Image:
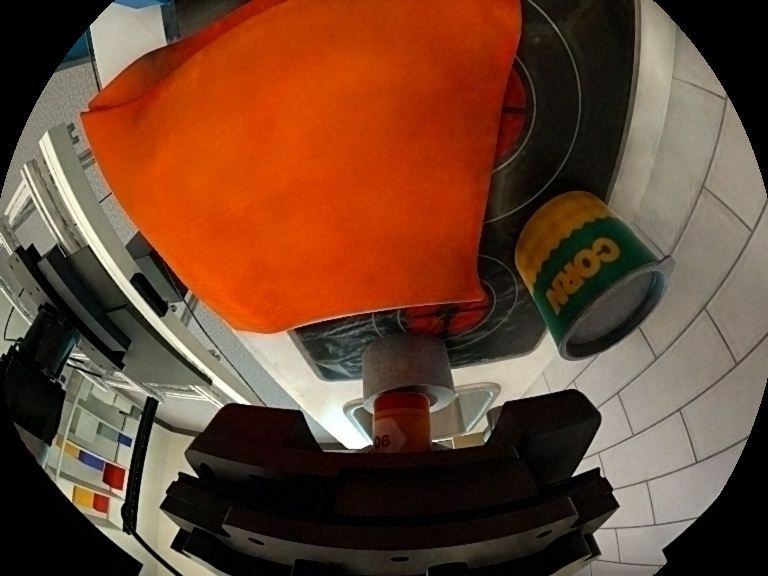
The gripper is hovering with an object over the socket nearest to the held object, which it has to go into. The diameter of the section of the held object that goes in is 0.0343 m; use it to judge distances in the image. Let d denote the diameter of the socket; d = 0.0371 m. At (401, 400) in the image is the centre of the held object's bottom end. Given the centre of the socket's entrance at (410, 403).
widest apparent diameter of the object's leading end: 55 px
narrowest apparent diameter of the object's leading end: 18 px
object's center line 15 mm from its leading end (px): (401, 423)
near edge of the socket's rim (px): (409, 393)
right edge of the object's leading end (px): (429, 398)
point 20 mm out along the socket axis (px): (413, 432)
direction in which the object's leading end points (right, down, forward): [0.00, -0.73, 0.68]
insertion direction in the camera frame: [-0.06, -0.71, 0.70]
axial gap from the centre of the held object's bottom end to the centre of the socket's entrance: 1 mm
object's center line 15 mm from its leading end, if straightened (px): (403, 423)

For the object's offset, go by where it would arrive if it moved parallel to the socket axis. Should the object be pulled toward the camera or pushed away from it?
pushed

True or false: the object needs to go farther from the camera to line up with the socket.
True

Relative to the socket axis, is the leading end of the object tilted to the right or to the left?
right

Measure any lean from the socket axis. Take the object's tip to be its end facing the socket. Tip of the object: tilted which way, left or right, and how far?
3.9° to the right

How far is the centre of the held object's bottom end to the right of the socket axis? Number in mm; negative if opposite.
-5
